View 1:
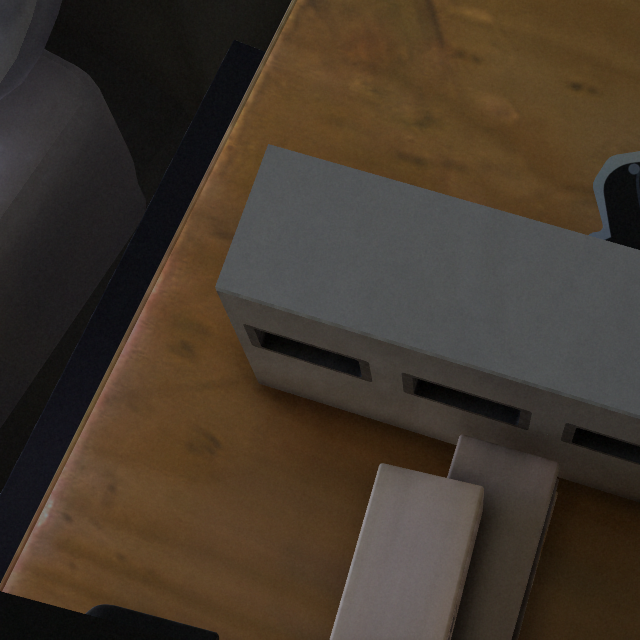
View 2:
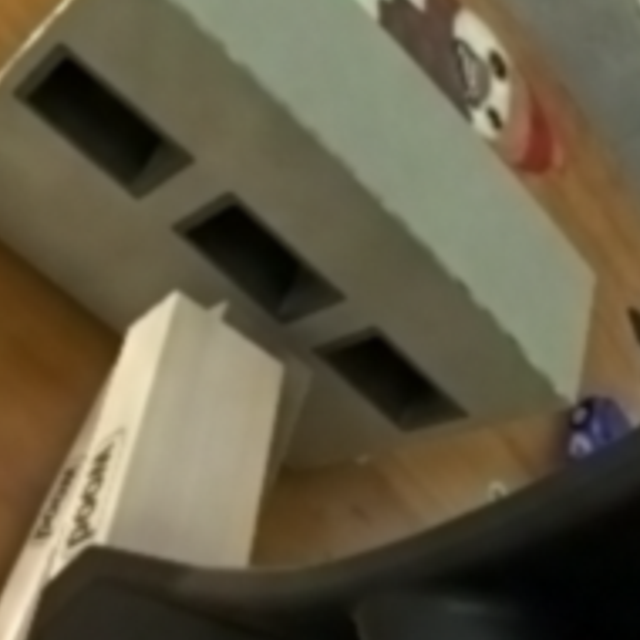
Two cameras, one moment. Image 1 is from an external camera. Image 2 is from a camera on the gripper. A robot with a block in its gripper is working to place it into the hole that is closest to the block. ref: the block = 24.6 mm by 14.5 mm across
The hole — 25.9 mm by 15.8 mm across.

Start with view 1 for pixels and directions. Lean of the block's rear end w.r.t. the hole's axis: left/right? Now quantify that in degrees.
Right, 3°

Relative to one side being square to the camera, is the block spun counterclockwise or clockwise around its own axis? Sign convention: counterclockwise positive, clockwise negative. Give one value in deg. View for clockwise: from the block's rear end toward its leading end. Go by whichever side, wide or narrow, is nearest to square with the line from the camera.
6

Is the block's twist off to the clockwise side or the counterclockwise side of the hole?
counterclockwise

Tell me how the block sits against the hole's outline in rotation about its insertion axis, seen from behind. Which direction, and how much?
Counterclockwise, 3 degrees

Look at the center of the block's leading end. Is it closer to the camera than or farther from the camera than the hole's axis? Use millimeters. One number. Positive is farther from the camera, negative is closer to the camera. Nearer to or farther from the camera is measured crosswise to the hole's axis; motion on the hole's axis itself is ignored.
1.1

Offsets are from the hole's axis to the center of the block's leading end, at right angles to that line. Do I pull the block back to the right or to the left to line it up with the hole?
right

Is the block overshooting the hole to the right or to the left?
left

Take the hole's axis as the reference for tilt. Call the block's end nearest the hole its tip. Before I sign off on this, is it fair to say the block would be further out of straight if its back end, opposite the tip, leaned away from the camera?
No

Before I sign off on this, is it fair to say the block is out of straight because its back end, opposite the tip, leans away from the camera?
No
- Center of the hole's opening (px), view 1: x=465, y=401
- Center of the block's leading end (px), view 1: x=432, y=485
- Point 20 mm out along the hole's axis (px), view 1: x=440, y=482
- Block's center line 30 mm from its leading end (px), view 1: x=399, y=606
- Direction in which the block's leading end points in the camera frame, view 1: [0.27, -0.85, 0.45]
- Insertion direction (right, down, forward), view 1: [0.32, -0.91, 0.25]
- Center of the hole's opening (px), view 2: x=258, y=262
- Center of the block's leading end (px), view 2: x=207, y=345
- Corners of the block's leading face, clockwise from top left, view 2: x=128, y=326, x=177, y=287, x=287, y=364, x=234, y=397
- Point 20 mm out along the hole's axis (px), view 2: x=220, y=344
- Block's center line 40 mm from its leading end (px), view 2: x=157, y=543
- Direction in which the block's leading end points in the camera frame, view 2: [0.17, -0.77, 0.61]
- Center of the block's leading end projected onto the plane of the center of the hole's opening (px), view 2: x=248, y=259
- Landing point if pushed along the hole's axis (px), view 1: x=459, y=400
